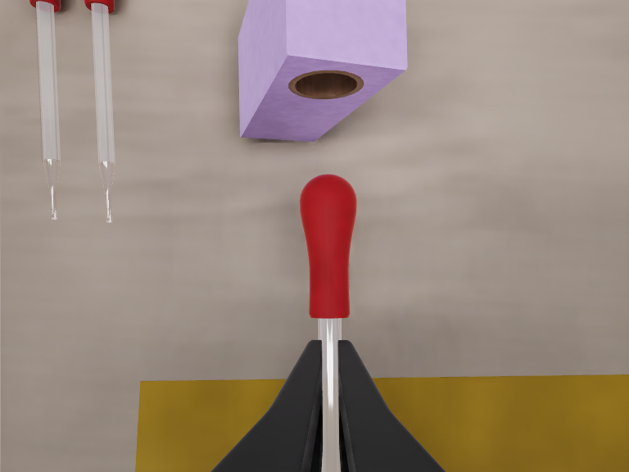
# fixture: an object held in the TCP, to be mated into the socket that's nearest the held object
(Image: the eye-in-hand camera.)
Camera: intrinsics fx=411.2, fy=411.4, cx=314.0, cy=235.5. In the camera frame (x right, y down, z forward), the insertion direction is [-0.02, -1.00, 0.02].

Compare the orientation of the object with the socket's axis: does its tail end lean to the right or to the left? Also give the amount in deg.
0°
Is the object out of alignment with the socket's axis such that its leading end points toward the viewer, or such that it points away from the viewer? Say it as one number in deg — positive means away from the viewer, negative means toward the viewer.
7
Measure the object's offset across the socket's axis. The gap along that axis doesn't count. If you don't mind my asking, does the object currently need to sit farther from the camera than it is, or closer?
closer
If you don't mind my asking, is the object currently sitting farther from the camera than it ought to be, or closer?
farther
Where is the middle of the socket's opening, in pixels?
(326, 86)
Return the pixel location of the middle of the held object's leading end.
(327, 175)
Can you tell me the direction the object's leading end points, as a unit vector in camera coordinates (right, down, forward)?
[-0.01, -0.99, 0.14]
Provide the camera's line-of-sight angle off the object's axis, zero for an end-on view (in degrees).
74°
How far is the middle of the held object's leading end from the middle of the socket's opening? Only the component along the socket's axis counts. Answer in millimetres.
22.3 mm
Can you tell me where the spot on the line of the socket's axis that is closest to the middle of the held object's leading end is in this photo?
(328, 172)
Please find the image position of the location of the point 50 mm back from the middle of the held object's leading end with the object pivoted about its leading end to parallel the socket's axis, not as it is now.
(332, 362)
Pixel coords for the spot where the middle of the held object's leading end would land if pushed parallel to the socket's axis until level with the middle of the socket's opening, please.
(325, 92)
